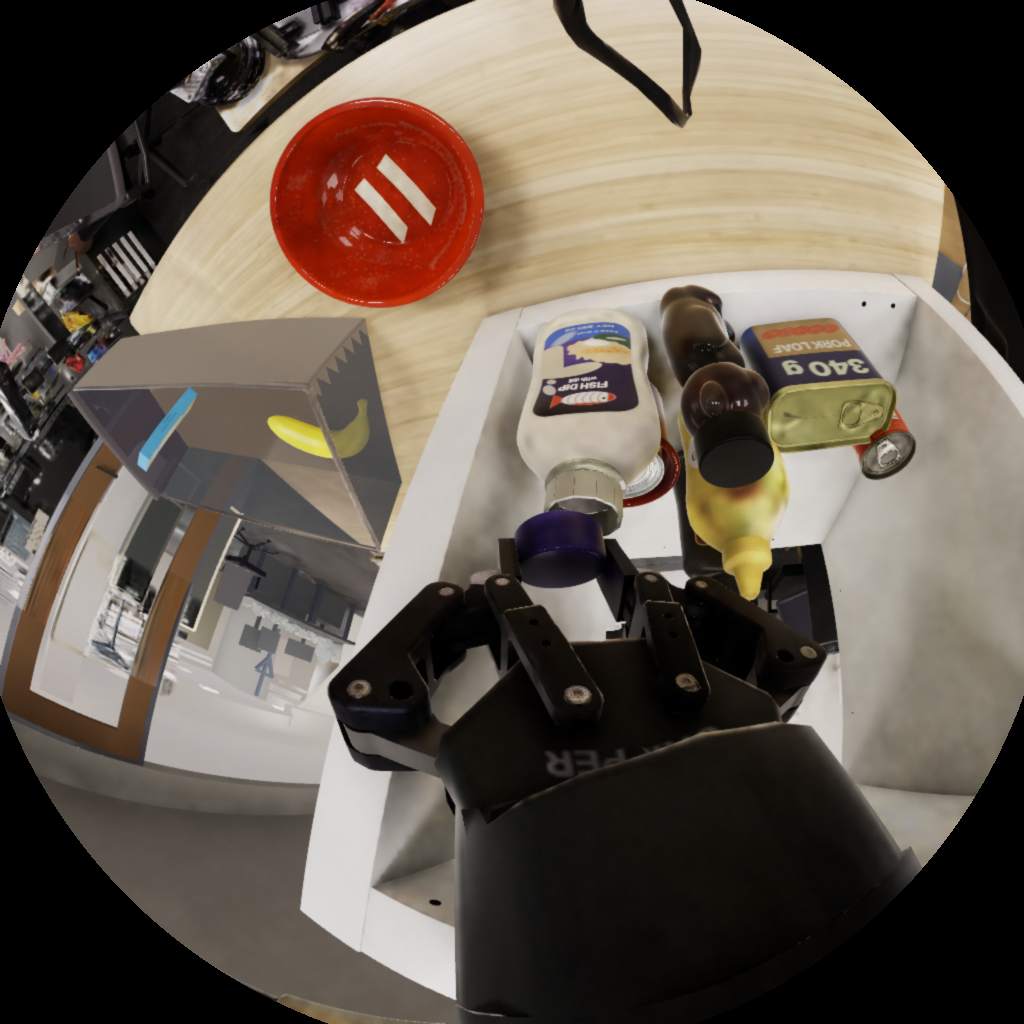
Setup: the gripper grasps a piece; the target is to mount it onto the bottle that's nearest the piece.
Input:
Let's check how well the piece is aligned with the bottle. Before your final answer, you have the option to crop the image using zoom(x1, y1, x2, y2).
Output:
zoom(430, 380, 660, 610)
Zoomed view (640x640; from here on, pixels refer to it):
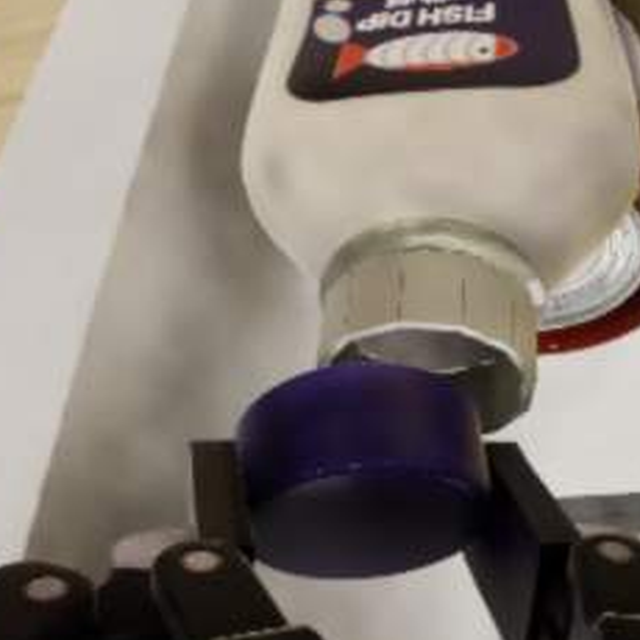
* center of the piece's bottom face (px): [354, 433]
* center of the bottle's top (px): [425, 387]
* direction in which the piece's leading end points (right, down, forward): [-0.03, -0.83, 0.56]
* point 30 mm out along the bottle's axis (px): [411, 559]
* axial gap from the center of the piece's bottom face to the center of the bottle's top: 7 mm
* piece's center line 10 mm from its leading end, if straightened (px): [348, 488]
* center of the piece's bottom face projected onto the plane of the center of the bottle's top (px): [359, 395]
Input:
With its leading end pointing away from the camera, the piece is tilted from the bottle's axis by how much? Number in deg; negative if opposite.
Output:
1
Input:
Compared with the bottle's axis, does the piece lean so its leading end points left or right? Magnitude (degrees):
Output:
11 degrees left
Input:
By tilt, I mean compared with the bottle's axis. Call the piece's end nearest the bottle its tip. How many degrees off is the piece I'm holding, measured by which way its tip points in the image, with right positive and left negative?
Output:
-11°
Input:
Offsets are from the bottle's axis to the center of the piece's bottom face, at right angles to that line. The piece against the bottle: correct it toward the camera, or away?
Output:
toward the camera
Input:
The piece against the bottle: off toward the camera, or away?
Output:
away
